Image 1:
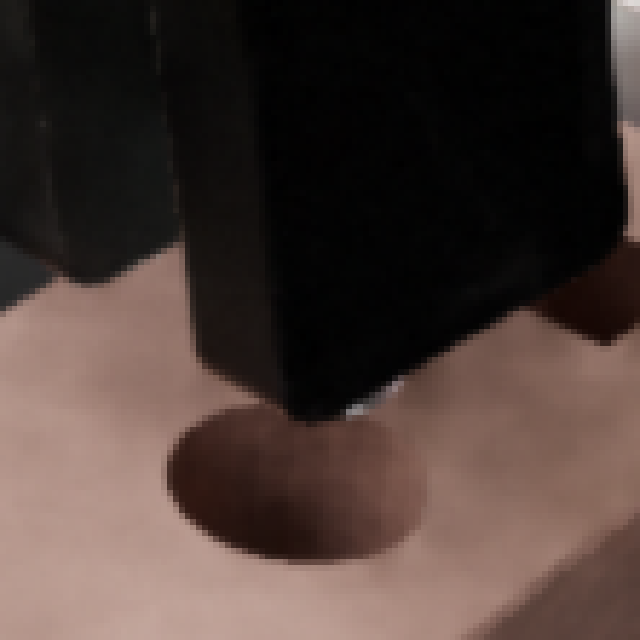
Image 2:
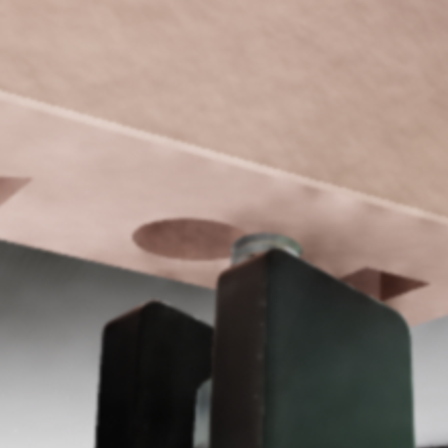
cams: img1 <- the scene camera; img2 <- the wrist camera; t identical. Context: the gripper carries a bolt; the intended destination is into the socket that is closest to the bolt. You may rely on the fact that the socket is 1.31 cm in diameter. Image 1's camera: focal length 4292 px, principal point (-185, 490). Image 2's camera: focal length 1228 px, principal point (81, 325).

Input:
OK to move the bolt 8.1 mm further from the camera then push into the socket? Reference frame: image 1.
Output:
No. That move goes the wrong way. Tilt the bolt's back end 10 degrees to the right, pivoting on its leading end. Shift the bolt 8.1 mm nearer to the camera. Then guide it straight in.

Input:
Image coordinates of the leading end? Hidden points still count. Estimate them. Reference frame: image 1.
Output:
(326, 375)

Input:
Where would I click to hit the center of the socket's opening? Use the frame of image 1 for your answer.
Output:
(299, 480)

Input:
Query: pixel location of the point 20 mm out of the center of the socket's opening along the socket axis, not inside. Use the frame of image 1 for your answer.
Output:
(336, 138)

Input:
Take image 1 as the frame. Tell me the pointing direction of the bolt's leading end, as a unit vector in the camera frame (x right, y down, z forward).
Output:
[0.15, 0.79, 0.59]

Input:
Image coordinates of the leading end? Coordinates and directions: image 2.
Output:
(266, 251)

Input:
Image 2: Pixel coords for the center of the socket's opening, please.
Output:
(192, 240)

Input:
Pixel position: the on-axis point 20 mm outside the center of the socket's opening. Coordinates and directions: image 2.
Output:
(181, 419)

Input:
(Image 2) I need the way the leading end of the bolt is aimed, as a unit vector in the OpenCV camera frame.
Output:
[0.11, -0.90, 0.43]

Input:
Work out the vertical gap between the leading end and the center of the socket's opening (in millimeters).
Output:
0.7 mm

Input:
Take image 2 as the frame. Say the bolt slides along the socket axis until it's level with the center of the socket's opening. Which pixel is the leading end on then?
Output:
(266, 244)

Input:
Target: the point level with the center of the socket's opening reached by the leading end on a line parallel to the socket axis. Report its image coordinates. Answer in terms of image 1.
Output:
(324, 386)
